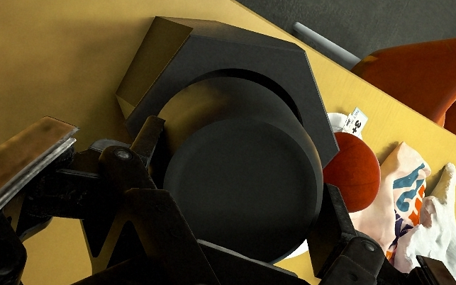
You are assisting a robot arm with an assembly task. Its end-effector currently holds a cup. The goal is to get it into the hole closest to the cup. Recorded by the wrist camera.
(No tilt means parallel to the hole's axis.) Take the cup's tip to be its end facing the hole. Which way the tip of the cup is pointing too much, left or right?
It points too much to the left.
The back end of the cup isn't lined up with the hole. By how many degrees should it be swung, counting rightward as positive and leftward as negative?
-3°
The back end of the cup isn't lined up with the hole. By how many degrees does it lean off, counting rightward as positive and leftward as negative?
+3°
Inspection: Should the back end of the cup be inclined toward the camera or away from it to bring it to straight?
The back end should be inclined 10° away from the camera.
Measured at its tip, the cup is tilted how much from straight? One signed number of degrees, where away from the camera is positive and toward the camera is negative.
+10°
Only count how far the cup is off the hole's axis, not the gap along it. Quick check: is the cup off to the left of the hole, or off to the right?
It's off to the left.
